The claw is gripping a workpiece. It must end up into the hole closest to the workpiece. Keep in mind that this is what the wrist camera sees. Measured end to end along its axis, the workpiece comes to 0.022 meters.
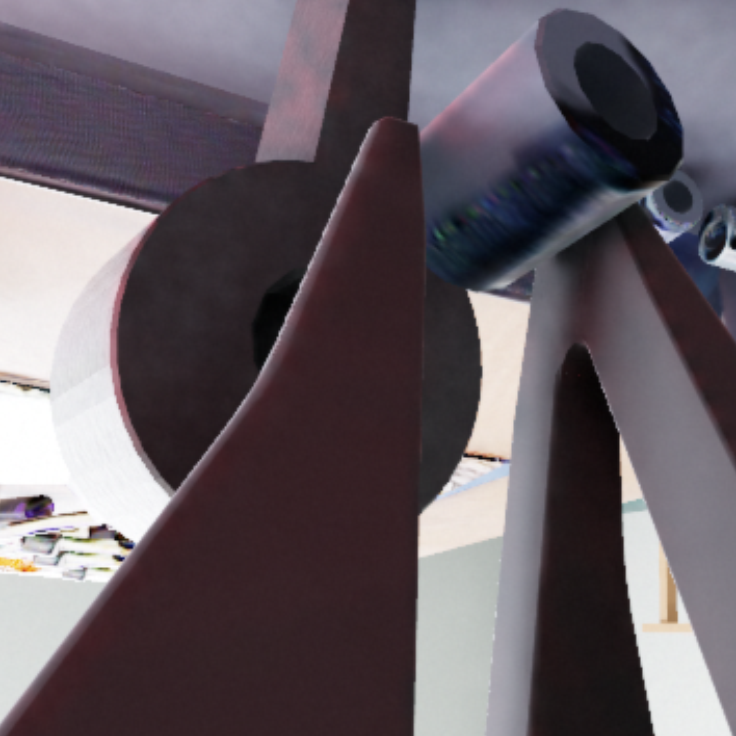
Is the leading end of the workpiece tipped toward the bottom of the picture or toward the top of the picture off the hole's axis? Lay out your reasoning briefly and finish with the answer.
Leading end at (457,216)
20 mm back along its center line: (599,100)
If it were straight, that would be at (610,134)
The difference has a component of 35.4 px toward the top of the picture
At about 12.63 px/mm, that's 35.4 / 12.63 = 2.8 mm
Its rear end leans asin(2.8 / 20) = 8° that way, so its leading end points toward the bottom of the picture
Answer: down
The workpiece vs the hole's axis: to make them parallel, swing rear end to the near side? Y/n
yes
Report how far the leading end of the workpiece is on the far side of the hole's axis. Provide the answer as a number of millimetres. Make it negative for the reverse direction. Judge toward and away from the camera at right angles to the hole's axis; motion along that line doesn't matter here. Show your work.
Leading end at (457,216), hole at (328,343)
Gap along the axis ≈ 31.1 mm
Pushed straight in, it lands at (302,299)
Its miss has a component of 4.0 px to the near side
Scale that way ≈ 7.46 px/mm
Offset = 4.0 / 7.46 = 0.5 mm
Answer: -0.5
